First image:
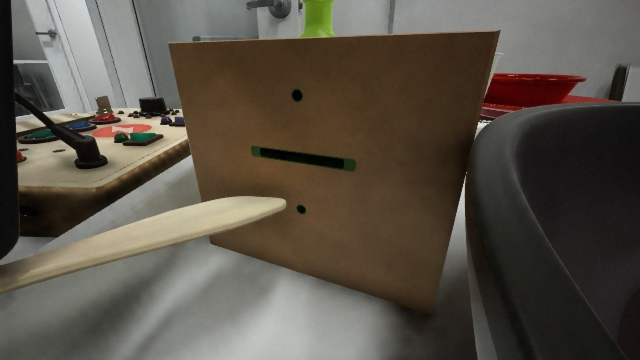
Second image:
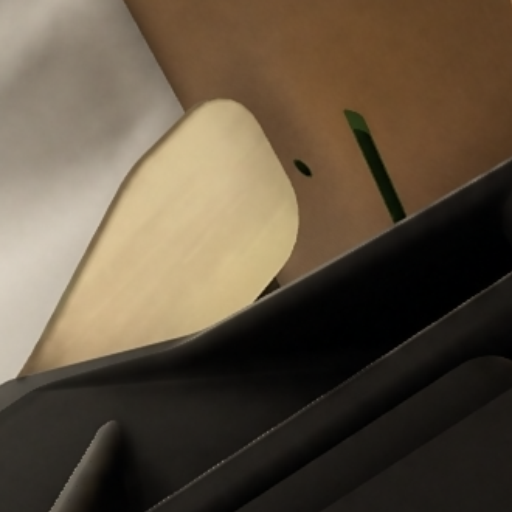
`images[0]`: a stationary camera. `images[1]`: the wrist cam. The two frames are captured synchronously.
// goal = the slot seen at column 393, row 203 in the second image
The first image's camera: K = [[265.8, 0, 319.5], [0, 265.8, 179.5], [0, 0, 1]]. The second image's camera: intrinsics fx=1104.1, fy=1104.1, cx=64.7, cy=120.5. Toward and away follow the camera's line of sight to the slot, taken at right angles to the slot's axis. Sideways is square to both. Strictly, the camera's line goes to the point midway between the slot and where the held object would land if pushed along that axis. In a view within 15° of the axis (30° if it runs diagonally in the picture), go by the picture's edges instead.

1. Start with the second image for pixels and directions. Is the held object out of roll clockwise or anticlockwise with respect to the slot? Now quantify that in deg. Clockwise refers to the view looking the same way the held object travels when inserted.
11° anticlockwise
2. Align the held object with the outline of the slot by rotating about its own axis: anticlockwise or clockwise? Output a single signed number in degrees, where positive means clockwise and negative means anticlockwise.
11
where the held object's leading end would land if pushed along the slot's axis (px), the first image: (273, 191)
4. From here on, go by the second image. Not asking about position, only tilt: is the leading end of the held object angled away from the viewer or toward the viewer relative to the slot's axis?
away
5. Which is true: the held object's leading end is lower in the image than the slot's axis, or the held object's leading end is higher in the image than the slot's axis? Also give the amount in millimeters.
17.4 mm higher
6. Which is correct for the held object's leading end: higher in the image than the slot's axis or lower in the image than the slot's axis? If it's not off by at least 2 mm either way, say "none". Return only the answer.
higher
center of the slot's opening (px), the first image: (299, 157)
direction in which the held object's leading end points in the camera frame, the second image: [0.64, -0.58, 0.51]
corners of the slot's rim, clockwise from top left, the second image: (351, 127), (368, 132), (431, 274), (415, 267)
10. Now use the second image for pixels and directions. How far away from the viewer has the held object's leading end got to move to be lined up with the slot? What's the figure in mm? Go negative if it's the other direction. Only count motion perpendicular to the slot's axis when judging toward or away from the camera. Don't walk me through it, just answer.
-2.7
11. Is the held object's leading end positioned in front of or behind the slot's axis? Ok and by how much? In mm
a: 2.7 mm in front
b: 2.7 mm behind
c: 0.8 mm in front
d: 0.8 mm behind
b
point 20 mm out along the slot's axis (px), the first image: (262, 182)
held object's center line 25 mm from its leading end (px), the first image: (193, 220)
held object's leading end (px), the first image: (262, 199)
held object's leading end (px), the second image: (271, 152)
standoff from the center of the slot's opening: 6.1 mm
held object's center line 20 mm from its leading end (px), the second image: (192, 238)
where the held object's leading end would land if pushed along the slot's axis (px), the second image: (298, 125)
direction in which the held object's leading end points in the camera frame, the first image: [0.50, -0.14, 0.86]
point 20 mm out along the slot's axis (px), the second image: (300, 299)
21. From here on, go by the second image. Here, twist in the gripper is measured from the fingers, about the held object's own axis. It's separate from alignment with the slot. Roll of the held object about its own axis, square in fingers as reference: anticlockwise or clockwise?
clockwise
